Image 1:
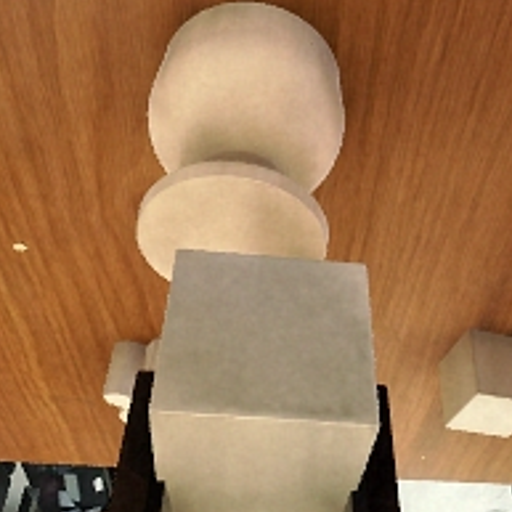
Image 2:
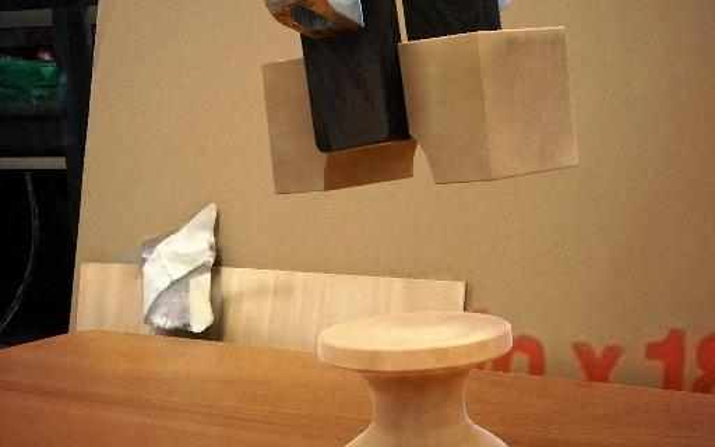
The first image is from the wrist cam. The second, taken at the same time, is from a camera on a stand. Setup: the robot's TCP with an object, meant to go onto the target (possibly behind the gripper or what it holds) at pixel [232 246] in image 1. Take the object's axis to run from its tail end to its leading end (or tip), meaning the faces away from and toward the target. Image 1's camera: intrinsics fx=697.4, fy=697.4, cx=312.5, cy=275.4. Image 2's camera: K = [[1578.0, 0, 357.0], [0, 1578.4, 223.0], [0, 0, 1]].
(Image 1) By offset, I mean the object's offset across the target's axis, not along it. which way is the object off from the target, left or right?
right
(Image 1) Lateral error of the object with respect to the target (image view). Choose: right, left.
Right
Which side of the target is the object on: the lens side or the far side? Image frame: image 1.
the lens side
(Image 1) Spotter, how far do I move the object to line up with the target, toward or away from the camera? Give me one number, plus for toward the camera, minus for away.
-2.1 mm
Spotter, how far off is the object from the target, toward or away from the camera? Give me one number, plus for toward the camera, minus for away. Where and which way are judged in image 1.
+2.1 mm
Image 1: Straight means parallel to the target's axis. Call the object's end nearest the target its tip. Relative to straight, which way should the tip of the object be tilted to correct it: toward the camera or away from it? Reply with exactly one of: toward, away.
toward
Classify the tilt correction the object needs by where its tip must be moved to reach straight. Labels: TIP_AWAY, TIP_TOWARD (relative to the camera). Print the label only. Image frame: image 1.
TIP_TOWARD
